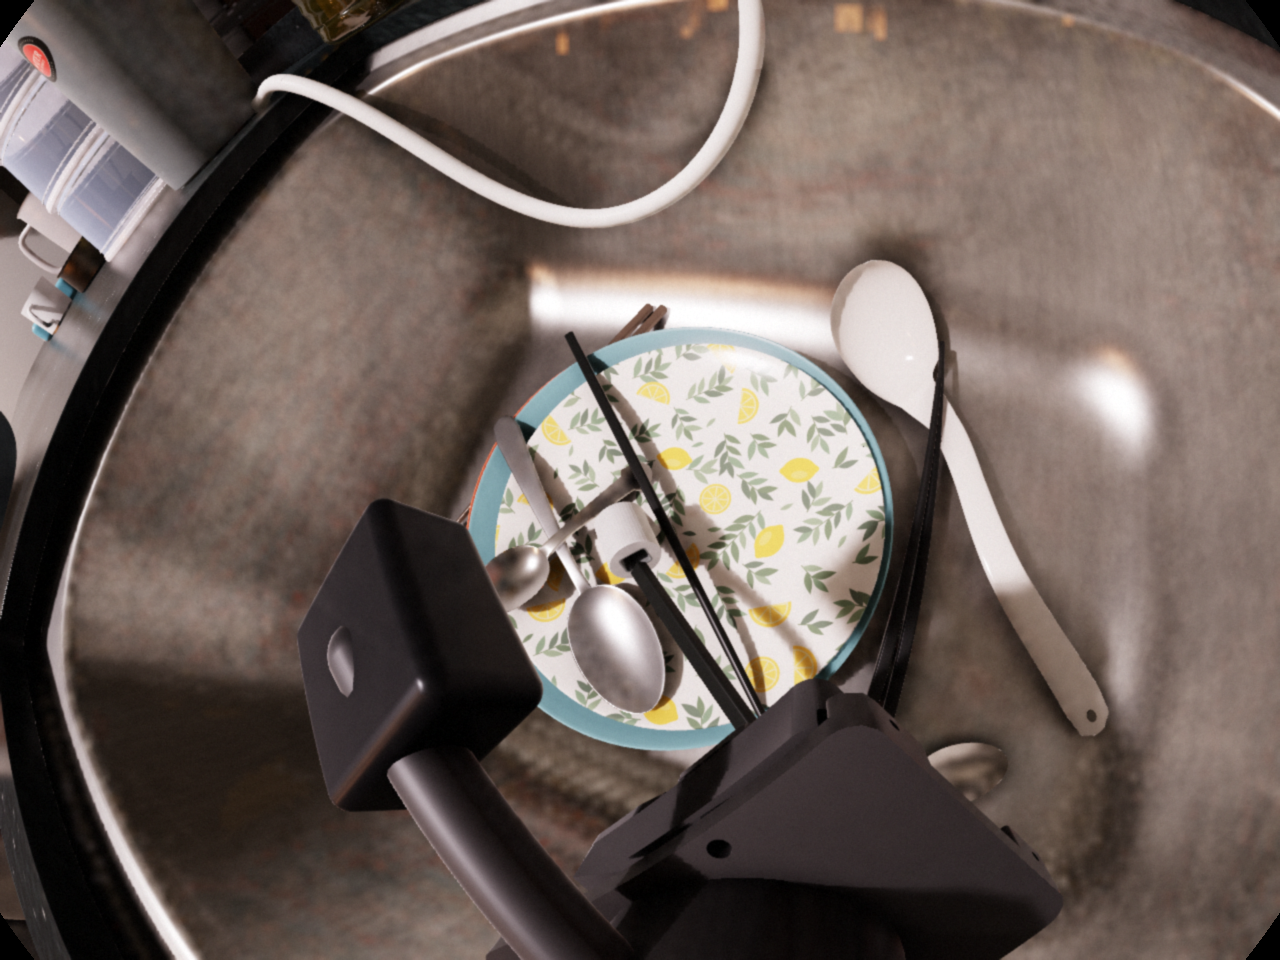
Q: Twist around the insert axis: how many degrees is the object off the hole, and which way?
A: 39.0°, counterclockwise
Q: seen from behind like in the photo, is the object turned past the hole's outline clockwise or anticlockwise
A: anticlockwise
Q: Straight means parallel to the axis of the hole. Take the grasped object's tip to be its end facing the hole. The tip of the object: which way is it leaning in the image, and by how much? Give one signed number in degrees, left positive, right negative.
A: 8.9°
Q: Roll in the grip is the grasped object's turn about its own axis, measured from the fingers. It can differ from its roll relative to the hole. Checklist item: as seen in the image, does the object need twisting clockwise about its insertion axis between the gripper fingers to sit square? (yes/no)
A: Yes
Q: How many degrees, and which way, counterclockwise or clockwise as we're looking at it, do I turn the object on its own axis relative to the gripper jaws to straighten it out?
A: 19.0 degrees clockwise
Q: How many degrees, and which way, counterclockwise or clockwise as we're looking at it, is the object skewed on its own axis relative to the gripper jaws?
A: 19.0 degrees counterclockwise
